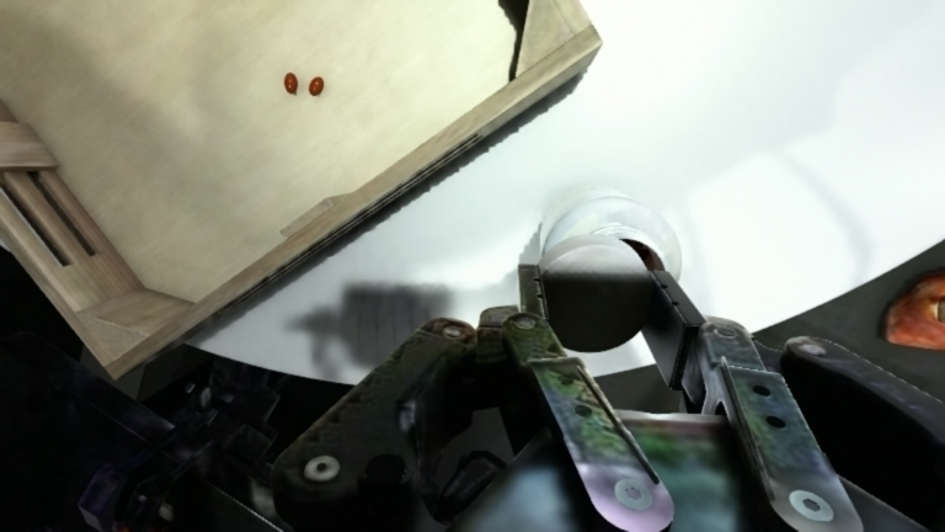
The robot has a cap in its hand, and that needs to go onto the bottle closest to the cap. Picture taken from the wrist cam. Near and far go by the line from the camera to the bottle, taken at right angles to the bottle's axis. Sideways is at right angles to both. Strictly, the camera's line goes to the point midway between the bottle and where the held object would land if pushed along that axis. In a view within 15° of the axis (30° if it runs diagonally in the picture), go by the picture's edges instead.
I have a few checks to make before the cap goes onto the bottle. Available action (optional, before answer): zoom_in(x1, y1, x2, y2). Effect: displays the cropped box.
zoom_in(480, 190, 770, 480)
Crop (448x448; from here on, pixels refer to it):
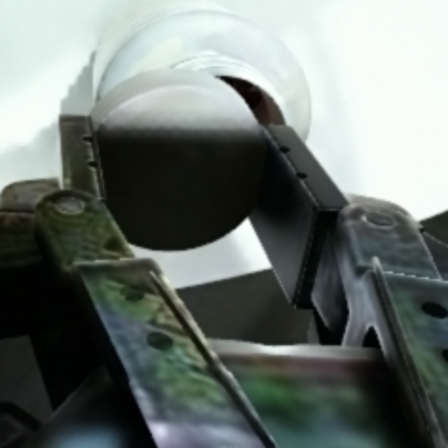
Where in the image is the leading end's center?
(166, 151)
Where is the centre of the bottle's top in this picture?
(217, 141)
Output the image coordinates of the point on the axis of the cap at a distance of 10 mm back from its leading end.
(174, 171)
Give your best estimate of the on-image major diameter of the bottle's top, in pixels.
154
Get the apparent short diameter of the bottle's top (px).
142
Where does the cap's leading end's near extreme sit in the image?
(126, 78)
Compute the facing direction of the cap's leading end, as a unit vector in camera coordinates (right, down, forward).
[0.04, -0.40, 0.92]
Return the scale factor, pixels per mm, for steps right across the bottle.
4.5
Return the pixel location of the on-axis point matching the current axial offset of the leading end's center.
(222, 150)
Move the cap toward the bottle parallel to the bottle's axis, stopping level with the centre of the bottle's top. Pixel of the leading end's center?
(163, 143)
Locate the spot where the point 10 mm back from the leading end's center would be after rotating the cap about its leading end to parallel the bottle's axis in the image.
(171, 164)
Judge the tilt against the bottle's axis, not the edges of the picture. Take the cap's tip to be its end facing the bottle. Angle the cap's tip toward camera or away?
away
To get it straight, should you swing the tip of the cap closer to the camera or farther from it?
farther
